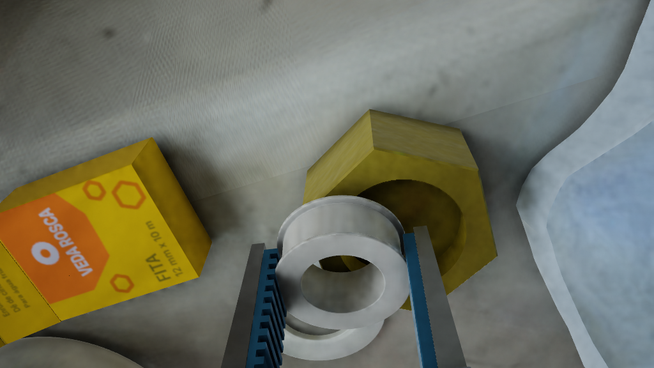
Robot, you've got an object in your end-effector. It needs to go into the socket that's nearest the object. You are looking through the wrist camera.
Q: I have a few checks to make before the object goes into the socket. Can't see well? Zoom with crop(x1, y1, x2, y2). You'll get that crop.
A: crop(210, 8, 570, 368)
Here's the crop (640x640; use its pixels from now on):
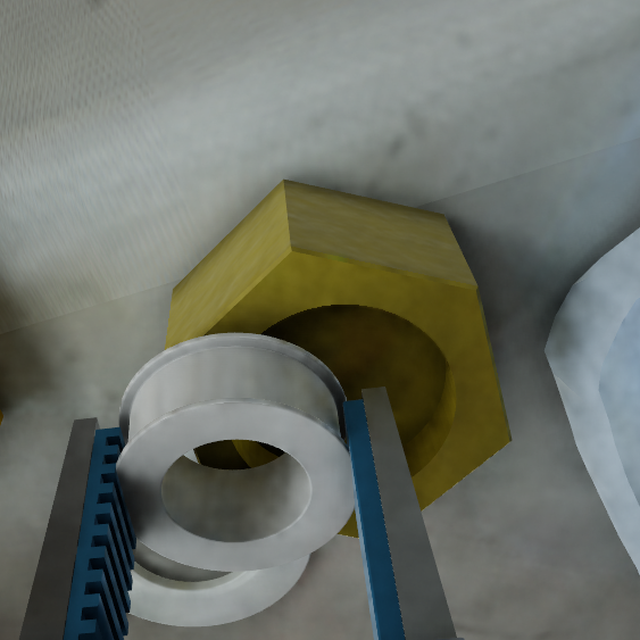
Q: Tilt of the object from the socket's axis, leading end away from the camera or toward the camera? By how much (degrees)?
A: toward, 11 degrees
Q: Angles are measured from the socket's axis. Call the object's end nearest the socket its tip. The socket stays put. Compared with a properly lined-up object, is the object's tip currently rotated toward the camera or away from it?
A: The tip is rotated 11° toward the camera.
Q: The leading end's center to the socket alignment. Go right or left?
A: right
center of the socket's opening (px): (339, 407)
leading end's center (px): (233, 421)
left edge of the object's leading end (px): (120, 429)
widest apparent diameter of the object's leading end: 229 px
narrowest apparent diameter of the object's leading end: 166 px
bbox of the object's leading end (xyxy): [119, 331, 347, 498]
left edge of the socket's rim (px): (224, 415)
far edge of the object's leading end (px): (242, 498)
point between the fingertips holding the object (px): (234, 448)
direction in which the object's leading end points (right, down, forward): [0.00, -0.61, 0.79]
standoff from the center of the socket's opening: 4.0 mm
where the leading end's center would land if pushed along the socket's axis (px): (233, 407)
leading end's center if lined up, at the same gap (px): (341, 421)
